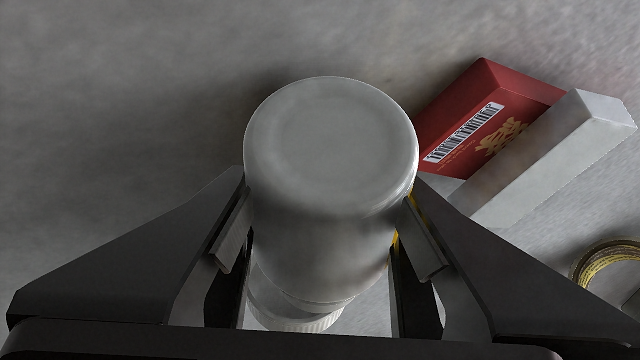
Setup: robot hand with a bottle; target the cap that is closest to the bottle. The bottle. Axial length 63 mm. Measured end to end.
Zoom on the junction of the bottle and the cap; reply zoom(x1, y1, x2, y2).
zoom(190, 40, 510, 360)
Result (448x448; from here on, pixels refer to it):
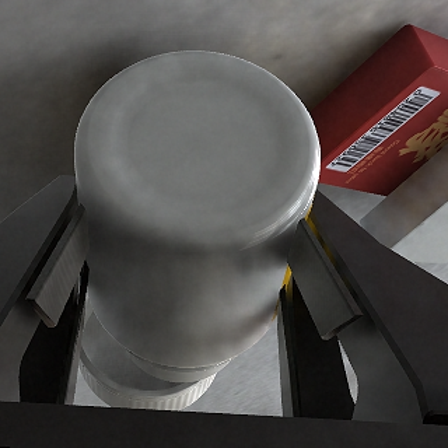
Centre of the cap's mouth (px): (150, 321)
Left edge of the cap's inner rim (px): (77, 316)
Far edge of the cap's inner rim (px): (155, 258)
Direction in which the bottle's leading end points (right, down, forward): [-0.04, 0.54, 0.84]
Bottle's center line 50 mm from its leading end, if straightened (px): (195, 190)
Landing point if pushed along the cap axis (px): (179, 336)
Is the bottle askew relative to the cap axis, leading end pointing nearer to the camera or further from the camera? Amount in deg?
Nearer, 1 degree
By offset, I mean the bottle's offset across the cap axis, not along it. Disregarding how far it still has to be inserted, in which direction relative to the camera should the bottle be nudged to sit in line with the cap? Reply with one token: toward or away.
away
